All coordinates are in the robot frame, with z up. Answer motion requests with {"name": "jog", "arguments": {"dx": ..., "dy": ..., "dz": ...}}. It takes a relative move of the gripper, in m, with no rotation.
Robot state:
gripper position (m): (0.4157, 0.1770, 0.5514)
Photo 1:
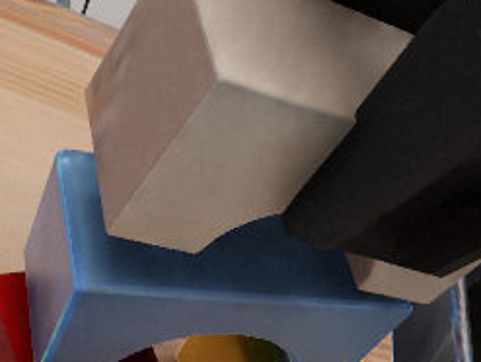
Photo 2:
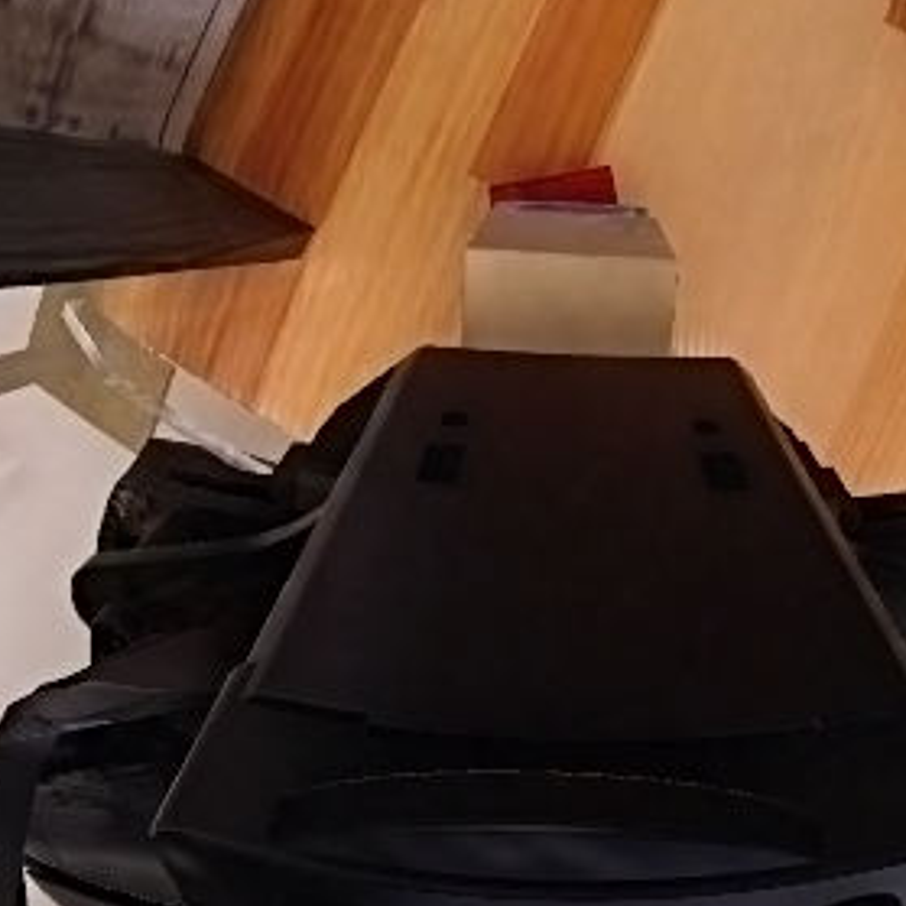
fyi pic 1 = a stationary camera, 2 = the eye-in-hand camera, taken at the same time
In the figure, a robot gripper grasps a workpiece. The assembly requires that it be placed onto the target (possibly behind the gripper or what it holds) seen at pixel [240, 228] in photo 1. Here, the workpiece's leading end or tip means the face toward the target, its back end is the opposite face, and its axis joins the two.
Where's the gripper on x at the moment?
0.4157 m
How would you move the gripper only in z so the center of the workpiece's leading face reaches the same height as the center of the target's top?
{"name": "jog", "arguments": {"dx": 0.0000, "dy": 0.0000, "dz": -0.0068}}
